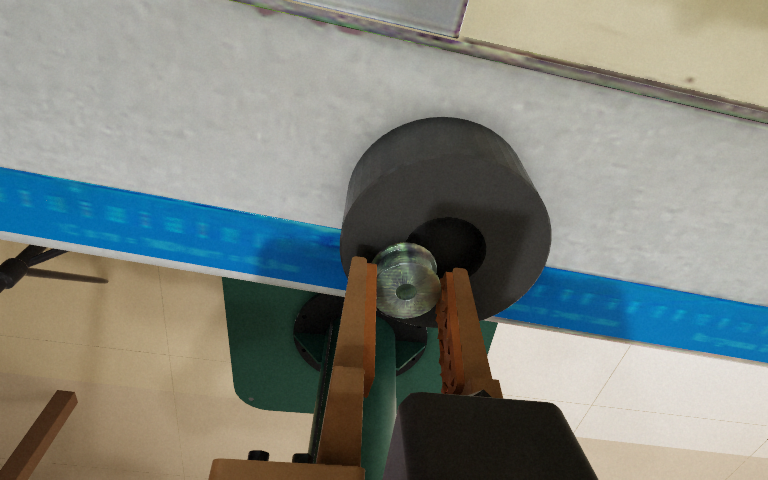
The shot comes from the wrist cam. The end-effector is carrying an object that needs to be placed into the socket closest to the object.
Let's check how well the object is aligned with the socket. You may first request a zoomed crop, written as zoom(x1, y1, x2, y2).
zoom(280, 160, 530, 410)
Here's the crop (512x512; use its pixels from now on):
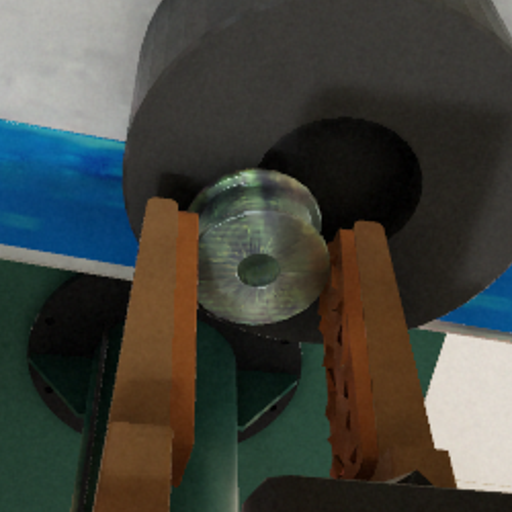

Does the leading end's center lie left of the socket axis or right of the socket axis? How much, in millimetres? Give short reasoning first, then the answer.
Leading end at (252, 225), socket at (337, 190)
Gap along the axis ≈ 1.5 mm
Pushed straight in, it lands at (252, 219)
Its miss has a component of 87.1 px left
Scale that way ≈ 6.68 px/mm
Offset = 87.1 / 6.68 = 13.0 mm
Answer: Left, 13.0 mm

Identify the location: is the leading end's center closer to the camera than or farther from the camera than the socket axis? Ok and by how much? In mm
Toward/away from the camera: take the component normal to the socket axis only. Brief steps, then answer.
Leading end at (252, 225), socket at (337, 190)
Gap along the axis ≈ 1.5 mm
Pushed straight in, it lands at (252, 219)
Its miss has a component of 20.8 px farther from the camera
Scale that way ≈ 5.36 px/mm
Offset = 20.8 / 5.36 = 3.9 mm
Answer: Farther, 3.9 mm

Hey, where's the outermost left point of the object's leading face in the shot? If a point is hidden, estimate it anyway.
(185, 234)

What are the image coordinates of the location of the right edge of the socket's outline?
(423, 181)

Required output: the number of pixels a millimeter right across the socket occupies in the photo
6.8

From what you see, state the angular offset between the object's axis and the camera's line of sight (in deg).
37 deg
